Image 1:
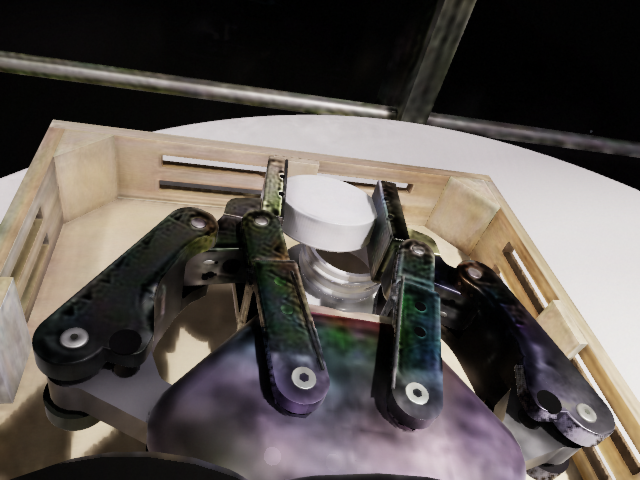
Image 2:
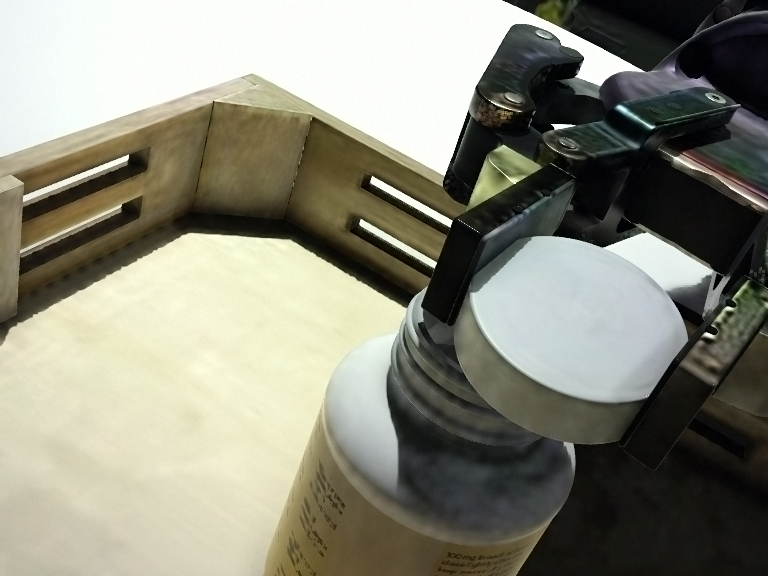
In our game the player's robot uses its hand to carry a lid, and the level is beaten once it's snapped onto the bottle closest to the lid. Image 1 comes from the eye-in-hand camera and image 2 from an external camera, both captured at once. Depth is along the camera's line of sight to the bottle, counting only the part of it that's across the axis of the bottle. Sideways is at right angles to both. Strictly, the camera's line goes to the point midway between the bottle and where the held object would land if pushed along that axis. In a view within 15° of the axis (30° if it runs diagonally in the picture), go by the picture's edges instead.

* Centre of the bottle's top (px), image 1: (349, 244)
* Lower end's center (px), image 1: (322, 223)
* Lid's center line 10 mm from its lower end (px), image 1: (328, 201)
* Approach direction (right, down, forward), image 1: [-0.24, 0.72, 0.66]
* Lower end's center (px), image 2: (558, 353)
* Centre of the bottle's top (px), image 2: (497, 333)
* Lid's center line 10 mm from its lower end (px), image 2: (576, 317)
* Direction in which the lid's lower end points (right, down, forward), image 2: [-0.17, 0.69, 0.70]
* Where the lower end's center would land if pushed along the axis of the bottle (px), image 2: (546, 376)
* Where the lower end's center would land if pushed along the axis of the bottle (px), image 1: (318, 234)
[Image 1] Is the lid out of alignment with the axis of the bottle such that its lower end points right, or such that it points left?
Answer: Right
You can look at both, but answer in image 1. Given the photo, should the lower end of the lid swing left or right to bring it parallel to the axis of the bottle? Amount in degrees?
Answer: 3° left
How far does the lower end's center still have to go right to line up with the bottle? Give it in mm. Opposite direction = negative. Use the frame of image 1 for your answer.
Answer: +13.1
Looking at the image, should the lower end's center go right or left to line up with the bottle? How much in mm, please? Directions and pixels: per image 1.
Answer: 13.1 mm right
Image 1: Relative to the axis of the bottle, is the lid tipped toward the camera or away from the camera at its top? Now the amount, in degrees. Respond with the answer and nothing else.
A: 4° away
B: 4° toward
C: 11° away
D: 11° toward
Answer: C
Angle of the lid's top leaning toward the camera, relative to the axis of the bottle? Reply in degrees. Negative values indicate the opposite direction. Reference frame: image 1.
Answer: -11
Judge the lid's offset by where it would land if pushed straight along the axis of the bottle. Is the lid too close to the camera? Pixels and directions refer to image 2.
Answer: Yes.
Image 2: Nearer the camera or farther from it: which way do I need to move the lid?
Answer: Farther from it.
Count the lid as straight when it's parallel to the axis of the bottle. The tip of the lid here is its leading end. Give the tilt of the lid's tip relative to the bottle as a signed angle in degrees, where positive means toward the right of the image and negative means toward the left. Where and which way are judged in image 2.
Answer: +3°
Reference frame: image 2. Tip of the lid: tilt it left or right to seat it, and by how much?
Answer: Left by 3°
